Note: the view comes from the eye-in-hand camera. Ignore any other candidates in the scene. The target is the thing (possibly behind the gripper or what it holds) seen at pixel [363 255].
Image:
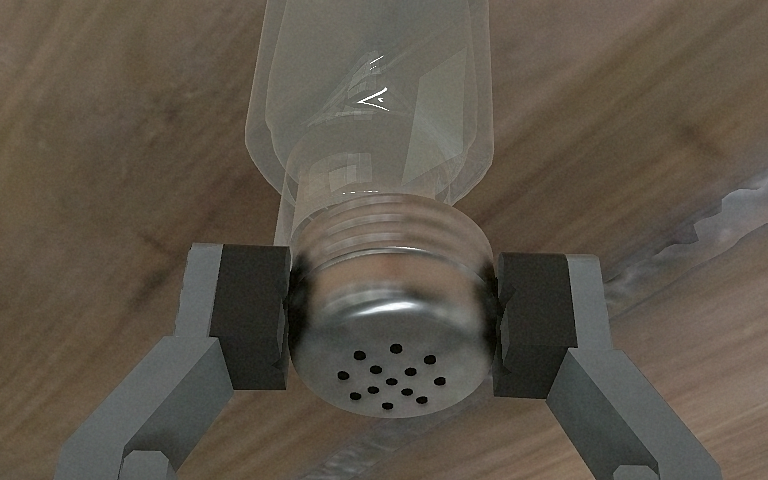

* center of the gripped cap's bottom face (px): (392, 267)
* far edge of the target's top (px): (361, 313)
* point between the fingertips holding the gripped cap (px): (393, 262)
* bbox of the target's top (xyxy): [273, 190, 451, 312]
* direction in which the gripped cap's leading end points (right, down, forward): [0.01, -0.71, 0.70]
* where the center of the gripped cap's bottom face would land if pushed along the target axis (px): (393, 247)
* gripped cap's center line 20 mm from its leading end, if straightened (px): (389, 367)

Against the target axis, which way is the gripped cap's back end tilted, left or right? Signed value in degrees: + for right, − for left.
1

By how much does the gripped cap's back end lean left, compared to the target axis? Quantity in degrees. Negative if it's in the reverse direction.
-1

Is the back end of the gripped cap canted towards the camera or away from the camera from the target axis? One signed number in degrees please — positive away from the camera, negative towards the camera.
0

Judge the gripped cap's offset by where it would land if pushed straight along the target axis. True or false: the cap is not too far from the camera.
True

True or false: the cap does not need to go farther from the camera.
False
